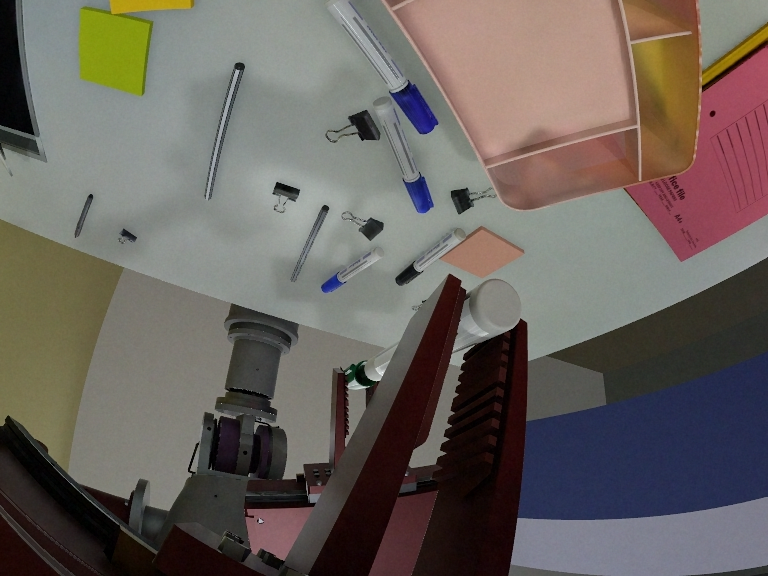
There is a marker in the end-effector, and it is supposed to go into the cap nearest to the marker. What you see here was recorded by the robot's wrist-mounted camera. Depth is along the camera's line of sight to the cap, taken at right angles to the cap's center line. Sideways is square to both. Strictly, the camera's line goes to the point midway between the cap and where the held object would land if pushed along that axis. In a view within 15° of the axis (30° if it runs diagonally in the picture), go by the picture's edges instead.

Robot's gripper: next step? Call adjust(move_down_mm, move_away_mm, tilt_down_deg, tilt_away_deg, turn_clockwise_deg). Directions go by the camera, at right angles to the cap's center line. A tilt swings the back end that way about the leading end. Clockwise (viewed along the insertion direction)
adjust(-0.5, -2.0, -1, 1, 0)
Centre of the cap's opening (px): (366, 373)
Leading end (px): (375, 369)
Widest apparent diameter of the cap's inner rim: 24 px
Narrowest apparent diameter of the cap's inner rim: 23 px
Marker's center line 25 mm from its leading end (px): (388, 363)
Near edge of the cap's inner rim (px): (356, 379)
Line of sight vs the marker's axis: 16°
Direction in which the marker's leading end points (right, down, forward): [-0.27, 0.34, 0.90]
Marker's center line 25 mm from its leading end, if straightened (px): (388, 362)
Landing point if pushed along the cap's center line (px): (370, 372)
